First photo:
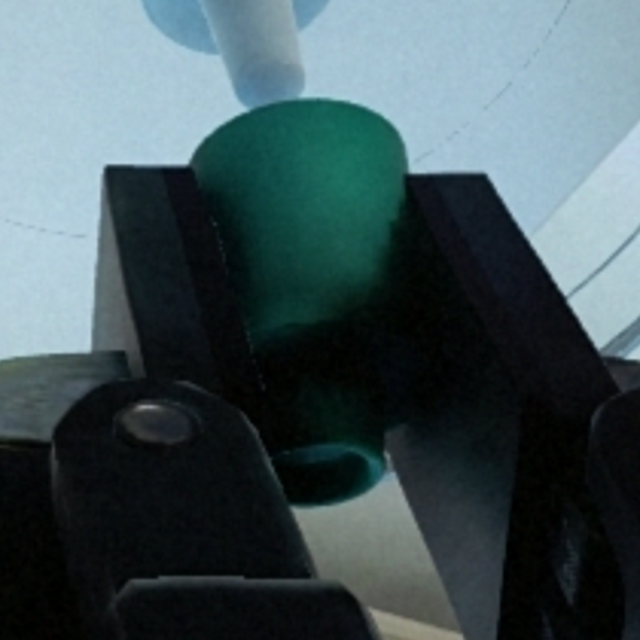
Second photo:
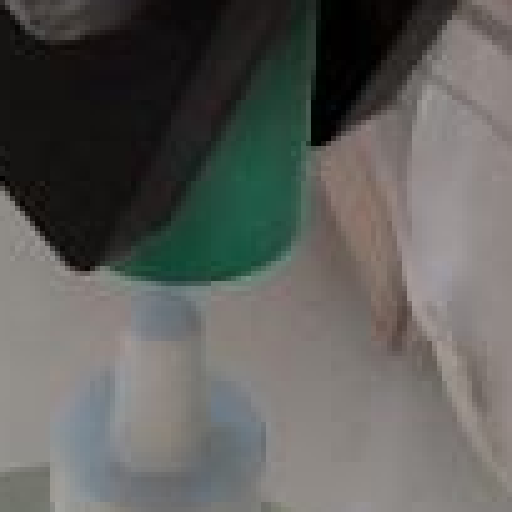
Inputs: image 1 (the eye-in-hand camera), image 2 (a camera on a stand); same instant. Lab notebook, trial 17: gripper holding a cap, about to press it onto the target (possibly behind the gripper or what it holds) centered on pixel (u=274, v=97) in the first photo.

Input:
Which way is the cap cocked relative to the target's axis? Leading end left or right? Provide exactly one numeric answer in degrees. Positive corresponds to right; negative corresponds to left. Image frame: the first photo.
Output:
+10
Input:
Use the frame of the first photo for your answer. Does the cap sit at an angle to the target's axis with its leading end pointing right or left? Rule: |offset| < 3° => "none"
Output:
right
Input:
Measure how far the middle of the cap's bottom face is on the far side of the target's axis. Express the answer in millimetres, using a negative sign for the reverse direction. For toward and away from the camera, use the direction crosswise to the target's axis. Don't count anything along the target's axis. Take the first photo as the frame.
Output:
-1.6
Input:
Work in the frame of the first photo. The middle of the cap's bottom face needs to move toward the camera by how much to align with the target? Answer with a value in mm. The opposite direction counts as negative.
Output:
-1.6
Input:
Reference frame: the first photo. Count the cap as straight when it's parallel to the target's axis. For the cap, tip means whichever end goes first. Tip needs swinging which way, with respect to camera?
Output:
Away from the camera.
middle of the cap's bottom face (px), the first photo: [293, 160]
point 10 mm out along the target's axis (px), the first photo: [299, 179]
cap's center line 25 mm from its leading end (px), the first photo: [312, 444]
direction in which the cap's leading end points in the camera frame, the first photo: [0.04, -0.77, 0.63]
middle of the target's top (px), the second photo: [162, 305]
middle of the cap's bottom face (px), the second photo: [184, 222]
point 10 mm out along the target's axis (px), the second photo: [165, 207]
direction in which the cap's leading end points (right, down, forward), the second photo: [-0.04, 0.74, 0.67]
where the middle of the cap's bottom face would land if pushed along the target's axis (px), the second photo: [180, 312]
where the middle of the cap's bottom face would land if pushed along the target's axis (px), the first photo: [270, 83]
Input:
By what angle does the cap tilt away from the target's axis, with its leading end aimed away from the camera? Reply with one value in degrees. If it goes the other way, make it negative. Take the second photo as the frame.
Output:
-13
